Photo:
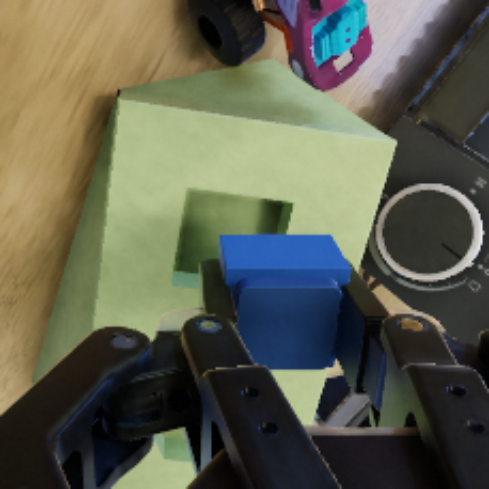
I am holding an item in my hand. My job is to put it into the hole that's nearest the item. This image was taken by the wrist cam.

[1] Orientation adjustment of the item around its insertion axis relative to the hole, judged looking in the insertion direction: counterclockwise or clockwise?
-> clockwise

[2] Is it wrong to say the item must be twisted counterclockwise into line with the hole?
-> Yes

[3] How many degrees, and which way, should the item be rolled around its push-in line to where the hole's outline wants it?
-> 8.2° clockwise.

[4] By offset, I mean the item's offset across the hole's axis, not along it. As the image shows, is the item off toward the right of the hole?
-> Yes

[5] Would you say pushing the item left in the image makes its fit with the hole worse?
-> No

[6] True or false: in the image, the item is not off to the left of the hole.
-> True

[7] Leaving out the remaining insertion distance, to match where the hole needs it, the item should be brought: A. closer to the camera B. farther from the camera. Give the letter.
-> A

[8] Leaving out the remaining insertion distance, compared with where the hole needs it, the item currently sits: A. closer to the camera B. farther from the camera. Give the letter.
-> B

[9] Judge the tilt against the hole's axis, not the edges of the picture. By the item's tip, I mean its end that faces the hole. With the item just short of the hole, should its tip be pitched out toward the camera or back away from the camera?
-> Back away from the camera

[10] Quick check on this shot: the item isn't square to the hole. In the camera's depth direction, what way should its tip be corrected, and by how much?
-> Away from the camera, 4.7°

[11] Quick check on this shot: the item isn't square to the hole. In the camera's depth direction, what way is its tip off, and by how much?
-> Toward the camera, 4.7°
